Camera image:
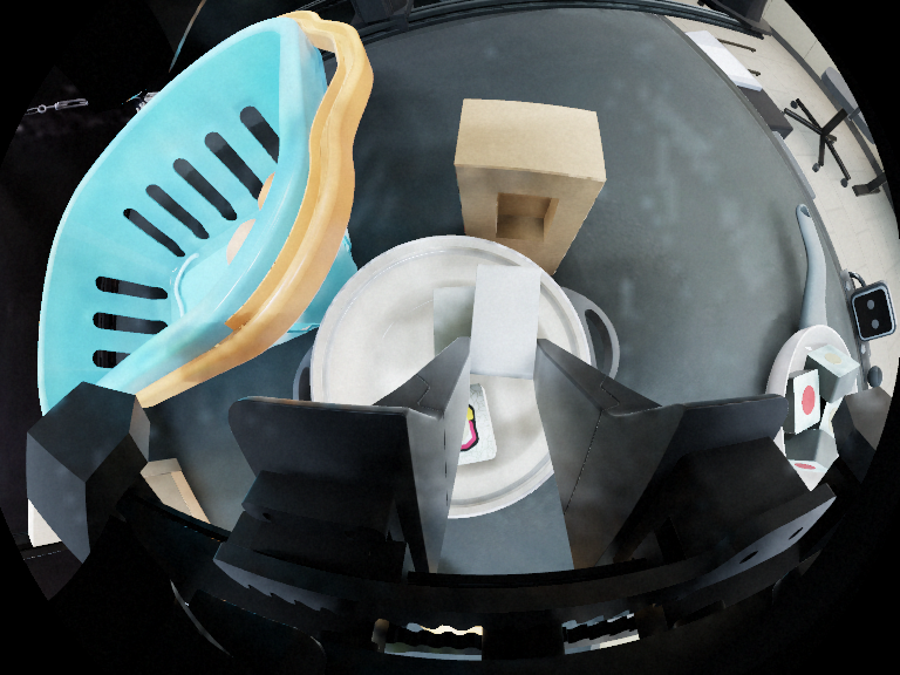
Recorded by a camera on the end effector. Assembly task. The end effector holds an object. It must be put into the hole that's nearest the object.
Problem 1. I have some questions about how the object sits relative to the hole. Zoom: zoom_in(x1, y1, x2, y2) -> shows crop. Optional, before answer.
zoom_in(420, 130, 680, 390)
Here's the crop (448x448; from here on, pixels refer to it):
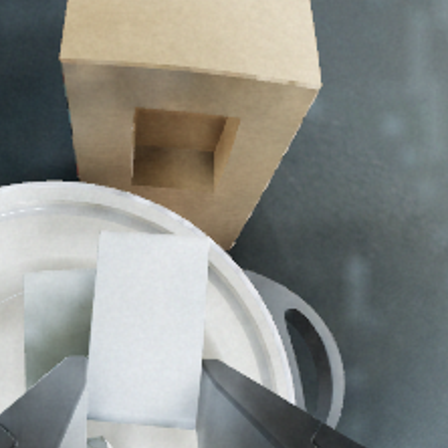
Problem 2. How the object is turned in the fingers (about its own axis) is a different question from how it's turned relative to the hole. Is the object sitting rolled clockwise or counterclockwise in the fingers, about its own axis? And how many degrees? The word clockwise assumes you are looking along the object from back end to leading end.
counterclockwise, 9°
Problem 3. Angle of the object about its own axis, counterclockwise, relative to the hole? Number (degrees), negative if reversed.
+6
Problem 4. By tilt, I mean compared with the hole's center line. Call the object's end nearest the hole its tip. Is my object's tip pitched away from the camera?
No.
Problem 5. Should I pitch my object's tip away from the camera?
Yes.
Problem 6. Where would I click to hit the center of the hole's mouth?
(179, 154)
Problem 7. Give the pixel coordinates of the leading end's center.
(157, 252)
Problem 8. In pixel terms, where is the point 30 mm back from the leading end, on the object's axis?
(147, 389)
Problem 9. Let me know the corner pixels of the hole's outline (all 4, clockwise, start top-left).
(132, 107), (243, 118), (215, 193), (129, 184)
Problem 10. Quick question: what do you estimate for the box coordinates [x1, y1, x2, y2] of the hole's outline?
[129, 107, 243, 193]
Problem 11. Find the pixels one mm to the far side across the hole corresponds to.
2.0
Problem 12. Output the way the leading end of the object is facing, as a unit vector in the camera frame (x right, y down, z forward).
[0.09, -1.00, 0.03]
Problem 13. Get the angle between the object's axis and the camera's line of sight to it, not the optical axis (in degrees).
77°
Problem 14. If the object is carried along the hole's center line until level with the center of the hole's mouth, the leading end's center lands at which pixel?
(163, 153)
